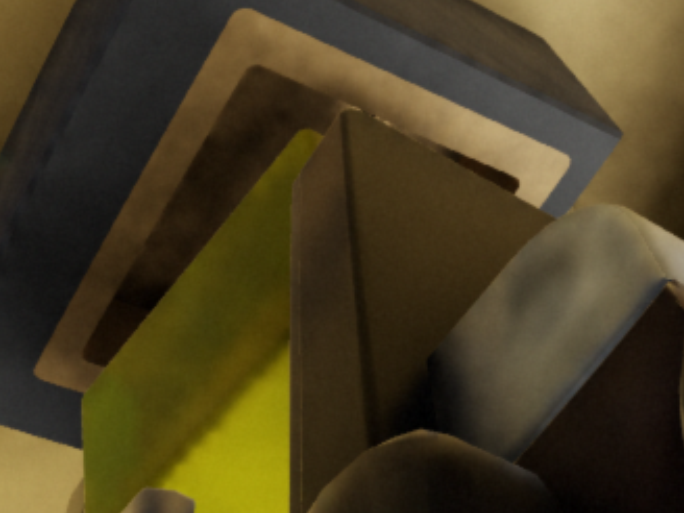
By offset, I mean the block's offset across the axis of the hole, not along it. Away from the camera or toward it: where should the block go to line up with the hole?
Toward it

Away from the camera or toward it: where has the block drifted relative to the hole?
Away from it

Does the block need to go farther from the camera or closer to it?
Closer to the camera, by 2 mm.

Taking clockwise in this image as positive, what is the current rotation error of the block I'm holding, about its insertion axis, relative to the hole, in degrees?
+7°

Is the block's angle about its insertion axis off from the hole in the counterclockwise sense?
No.
